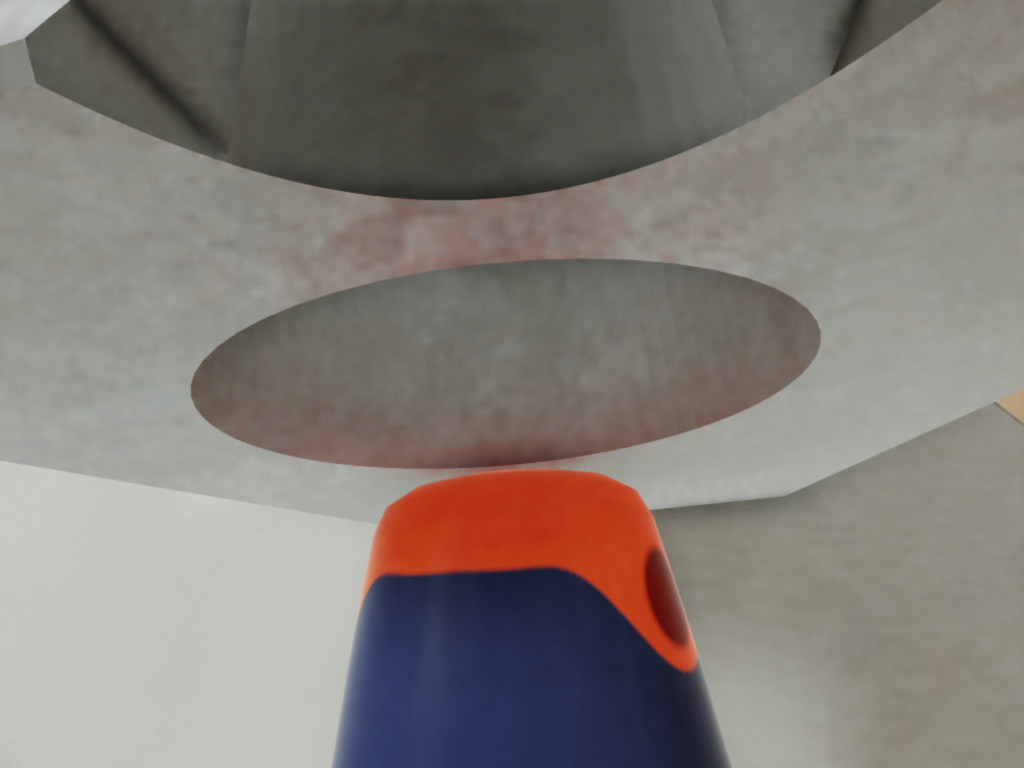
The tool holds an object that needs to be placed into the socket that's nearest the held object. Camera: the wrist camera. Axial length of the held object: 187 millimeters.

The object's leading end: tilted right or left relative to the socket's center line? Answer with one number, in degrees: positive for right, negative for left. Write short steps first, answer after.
Leading end at (509, 476)
20 mm back along its center line: (522, 694)
If it were straight, that would be at (526, 696)
The difference has a component of 3.4 px left
At about 10.91 px/mm, that's 3.4 / 10.91 = 0.3 mm
Its tail end leans asin(0.3 / 20) = 1° that way, so its leading end points right
Answer: 1
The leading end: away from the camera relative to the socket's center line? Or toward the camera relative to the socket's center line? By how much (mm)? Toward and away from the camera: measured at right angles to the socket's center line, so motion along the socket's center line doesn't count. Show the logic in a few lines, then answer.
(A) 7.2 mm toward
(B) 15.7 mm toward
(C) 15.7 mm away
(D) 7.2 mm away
Leading end at (509, 476), socket at (505, 412)
Gap along the axis ≈ 2.1 mm
Pushed straight in, it lands at (508, 457)
Its miss has a component of 43.7 px away from the camera
Scale that way ≈ 2.78 px/mm
Offset = 43.7 / 2.78 = 15.7 mm
Answer: C
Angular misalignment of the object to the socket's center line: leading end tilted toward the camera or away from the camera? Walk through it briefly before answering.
If it were straight, the object would be seen about 80° from end-on
It's seen about 83° from end-on
Its tail end leans 83 - 80 = 3° away from the camera, so its leading end points toward the camera
Answer: Toward
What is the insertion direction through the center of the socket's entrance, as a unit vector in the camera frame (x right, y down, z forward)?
[-0.08, -0.93, 0.35]
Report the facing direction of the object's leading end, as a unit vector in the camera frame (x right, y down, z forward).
[-0.06, -0.95, 0.30]
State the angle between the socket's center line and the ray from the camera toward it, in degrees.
72 degrees
